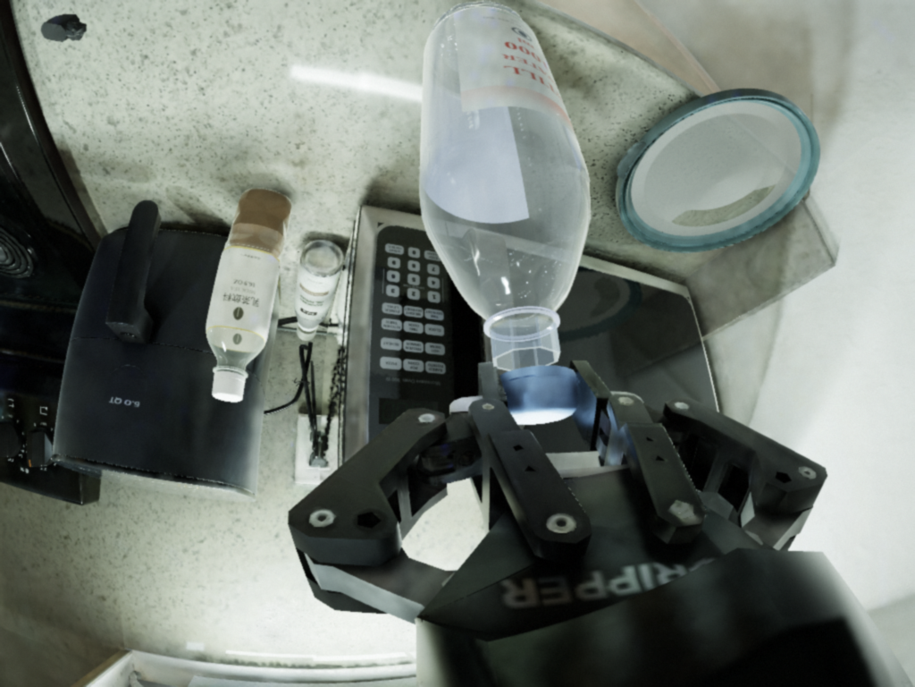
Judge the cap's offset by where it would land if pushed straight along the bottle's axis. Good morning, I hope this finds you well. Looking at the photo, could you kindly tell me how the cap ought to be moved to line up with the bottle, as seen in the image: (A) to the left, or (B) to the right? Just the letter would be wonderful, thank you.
A
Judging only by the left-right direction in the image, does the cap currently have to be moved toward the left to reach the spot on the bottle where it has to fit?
Yes
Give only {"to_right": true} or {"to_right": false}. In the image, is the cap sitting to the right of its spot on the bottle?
{"to_right": true}
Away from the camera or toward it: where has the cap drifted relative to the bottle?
Away from it
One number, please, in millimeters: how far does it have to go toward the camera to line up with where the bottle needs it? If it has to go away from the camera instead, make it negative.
+9.9 mm
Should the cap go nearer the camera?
Yes
